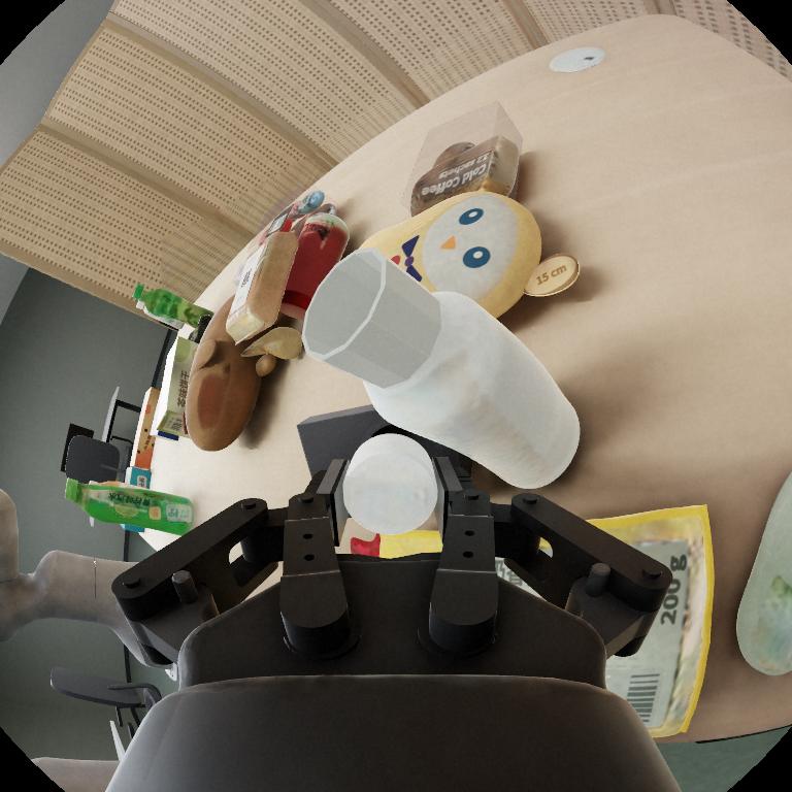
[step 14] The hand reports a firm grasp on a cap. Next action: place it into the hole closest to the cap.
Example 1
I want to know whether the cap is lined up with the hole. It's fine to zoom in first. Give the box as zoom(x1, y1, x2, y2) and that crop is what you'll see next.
zoom(320, 360, 500, 540)
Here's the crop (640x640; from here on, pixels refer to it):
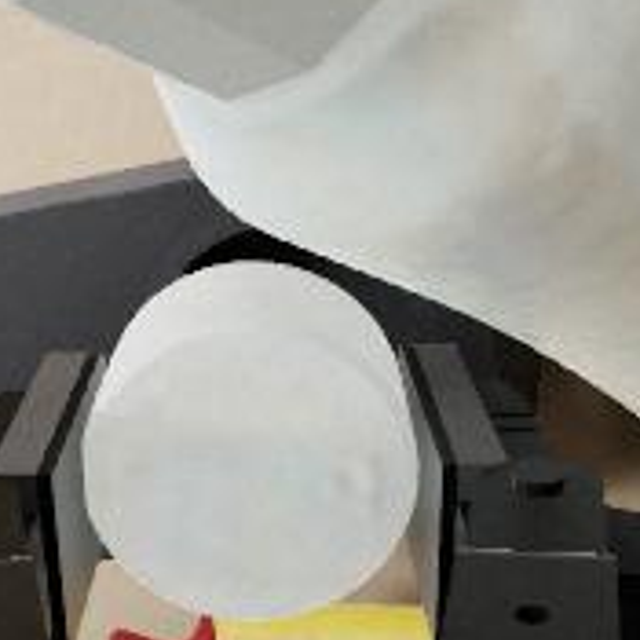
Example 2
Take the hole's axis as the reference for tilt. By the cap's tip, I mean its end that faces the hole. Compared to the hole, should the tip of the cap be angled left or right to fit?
Right.
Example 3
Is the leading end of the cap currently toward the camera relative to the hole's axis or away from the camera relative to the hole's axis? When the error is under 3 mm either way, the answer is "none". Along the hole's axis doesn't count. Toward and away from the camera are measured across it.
none
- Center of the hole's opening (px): (284, 355)
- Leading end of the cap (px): (254, 399)
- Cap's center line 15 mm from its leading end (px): (251, 447)
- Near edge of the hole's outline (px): (325, 233)
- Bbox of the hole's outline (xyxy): [154, 227, 416, 475]
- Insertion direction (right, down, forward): [0.12, -0.16, 0.98]
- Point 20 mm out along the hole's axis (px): (268, 407)
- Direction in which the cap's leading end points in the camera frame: [0.02, -0.17, 0.99]
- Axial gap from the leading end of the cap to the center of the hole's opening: 22.9 mm
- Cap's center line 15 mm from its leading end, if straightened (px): (237, 446)
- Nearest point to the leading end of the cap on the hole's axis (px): (265, 415)
